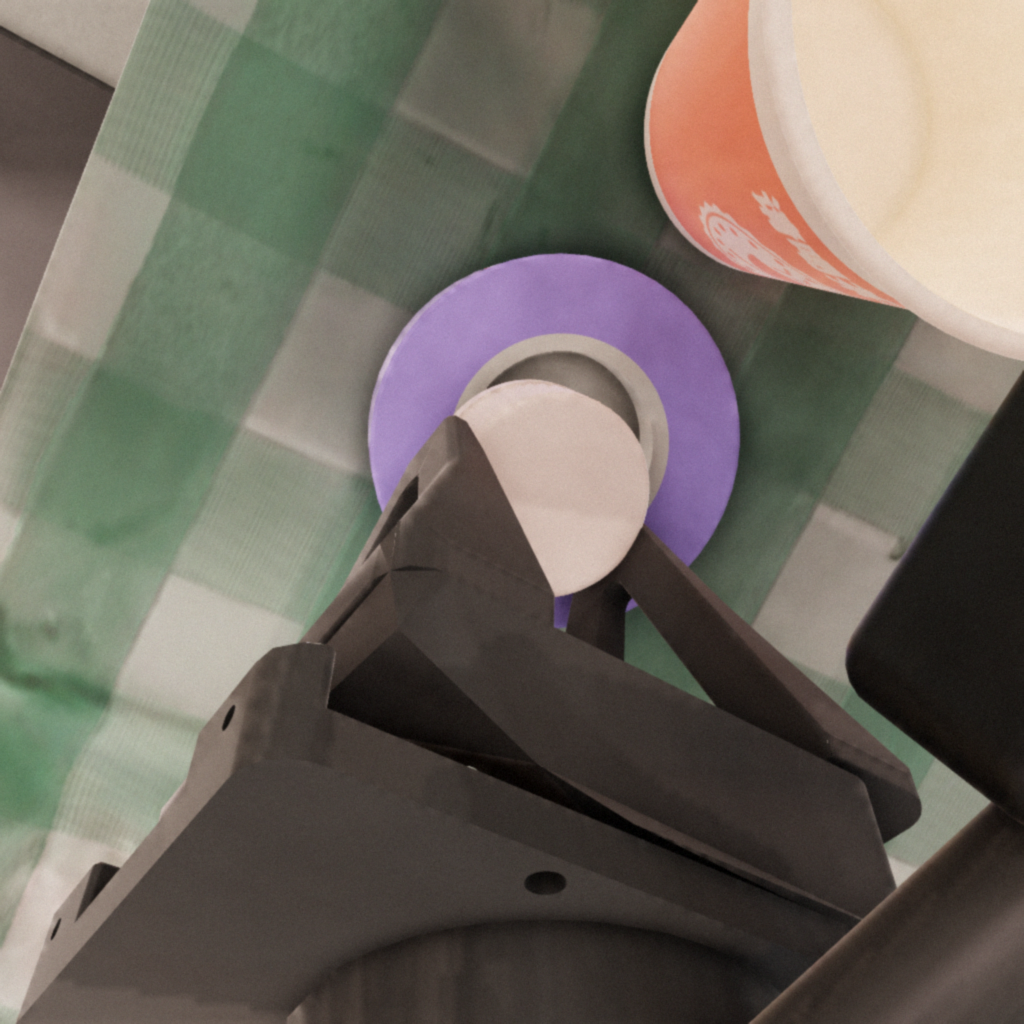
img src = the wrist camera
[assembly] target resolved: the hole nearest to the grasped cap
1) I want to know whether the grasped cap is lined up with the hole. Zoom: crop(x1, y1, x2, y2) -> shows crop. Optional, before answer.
crop(210, 160, 770, 720)
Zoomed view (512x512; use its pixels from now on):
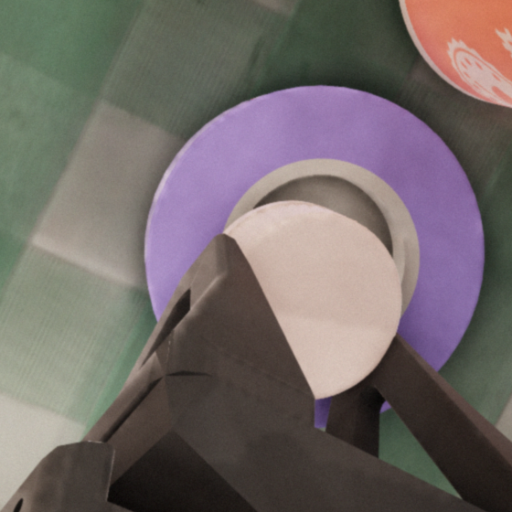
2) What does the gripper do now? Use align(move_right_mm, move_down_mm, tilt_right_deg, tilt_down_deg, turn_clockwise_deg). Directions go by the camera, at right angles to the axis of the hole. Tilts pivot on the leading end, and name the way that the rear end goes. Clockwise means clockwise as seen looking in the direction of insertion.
align(9.8, -4.1, -9, -2, 0)
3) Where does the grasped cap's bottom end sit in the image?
x=288, y=292
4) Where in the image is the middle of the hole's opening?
x=320, y=262
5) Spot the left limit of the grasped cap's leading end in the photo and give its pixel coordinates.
x=198, y=298
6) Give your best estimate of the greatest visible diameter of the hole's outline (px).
175 px
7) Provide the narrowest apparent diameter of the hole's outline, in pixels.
168 px
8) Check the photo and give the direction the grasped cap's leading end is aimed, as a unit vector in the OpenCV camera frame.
[-0.30, -0.22, 0.93]
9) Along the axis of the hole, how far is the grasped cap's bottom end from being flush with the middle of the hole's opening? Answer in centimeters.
Hard to tell from nearly end-on: about 0.00 to 2.20 cm. A look from the side would settle it.
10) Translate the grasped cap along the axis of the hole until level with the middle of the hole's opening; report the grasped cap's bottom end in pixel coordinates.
x=276, y=282
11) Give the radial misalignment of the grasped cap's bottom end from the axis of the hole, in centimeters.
1.07 cm
